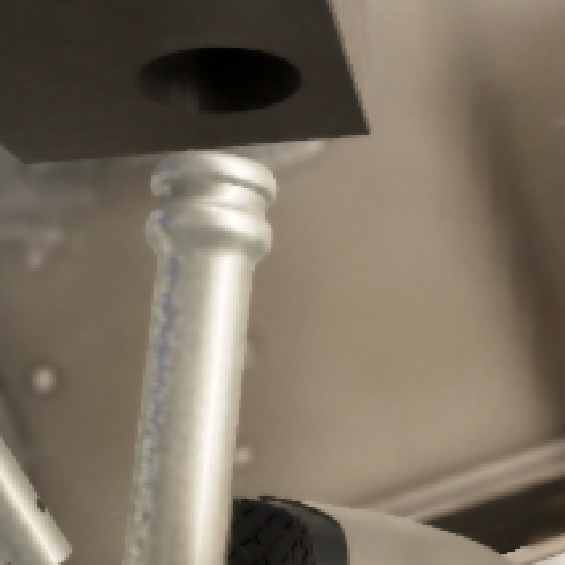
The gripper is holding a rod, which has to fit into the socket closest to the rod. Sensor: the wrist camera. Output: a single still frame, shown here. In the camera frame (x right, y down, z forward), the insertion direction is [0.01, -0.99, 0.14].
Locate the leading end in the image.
(215, 171)
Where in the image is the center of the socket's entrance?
(218, 82)
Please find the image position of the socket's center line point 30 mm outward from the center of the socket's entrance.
(218, 328)
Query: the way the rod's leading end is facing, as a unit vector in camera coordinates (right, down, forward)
[0.11, -0.98, 0.15]
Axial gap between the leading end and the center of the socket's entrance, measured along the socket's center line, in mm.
11 mm
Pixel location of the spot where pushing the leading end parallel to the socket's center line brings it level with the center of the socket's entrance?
(215, 80)
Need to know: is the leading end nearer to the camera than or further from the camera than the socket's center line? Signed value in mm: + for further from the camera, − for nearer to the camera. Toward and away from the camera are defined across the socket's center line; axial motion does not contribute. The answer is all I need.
-1
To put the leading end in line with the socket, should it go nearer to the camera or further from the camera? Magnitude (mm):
1 mm further
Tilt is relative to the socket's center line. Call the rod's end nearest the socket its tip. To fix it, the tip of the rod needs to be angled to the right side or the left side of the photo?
It needs to be angled to the left side.
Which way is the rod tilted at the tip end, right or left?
Right
